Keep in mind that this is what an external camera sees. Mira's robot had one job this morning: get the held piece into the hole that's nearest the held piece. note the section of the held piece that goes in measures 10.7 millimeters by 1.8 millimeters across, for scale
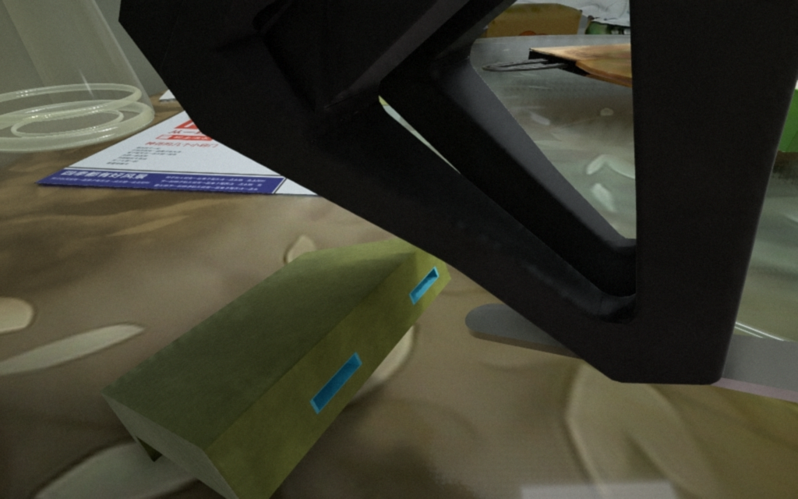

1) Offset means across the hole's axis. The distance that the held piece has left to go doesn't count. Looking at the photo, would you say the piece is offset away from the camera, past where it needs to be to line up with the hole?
Yes
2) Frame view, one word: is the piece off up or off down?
down
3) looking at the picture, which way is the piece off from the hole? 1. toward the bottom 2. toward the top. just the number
1
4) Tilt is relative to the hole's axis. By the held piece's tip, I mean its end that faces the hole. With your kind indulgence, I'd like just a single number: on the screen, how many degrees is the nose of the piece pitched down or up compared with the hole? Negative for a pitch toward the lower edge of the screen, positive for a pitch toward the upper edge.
+7°
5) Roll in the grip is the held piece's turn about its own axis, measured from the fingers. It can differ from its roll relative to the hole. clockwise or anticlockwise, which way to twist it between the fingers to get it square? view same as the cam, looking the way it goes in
anticlockwise
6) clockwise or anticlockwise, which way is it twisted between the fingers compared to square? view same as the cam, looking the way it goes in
clockwise
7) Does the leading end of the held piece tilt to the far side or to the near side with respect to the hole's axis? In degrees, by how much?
1 deg to the near side
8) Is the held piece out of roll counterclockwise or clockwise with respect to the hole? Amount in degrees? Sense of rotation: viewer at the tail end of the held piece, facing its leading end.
2 deg clockwise
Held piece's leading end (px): [468, 317]
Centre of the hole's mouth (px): [424, 284]
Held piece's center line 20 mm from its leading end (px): [561, 332]
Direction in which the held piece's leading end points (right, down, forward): [-0.77, -0.03, 0.64]
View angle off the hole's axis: 53 deg
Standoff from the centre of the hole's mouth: 11.3 mm
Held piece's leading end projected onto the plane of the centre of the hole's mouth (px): [427, 316]
